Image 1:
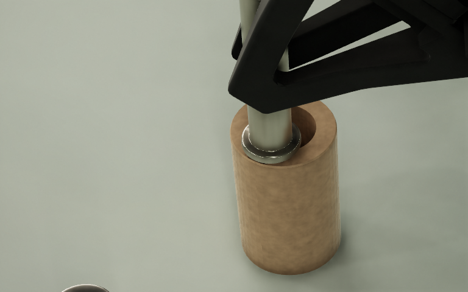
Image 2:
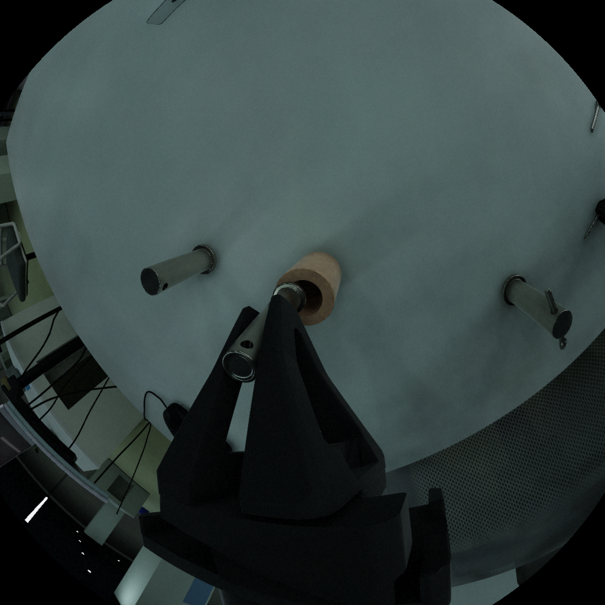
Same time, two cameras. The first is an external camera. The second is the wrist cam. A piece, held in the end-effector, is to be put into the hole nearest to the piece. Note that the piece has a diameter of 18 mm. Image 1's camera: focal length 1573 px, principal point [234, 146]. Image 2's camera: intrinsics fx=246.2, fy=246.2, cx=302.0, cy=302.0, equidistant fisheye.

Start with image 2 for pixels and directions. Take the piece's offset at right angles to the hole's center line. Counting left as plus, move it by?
-7 mm

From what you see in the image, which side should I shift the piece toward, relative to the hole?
The right

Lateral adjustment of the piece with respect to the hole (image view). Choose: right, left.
Right
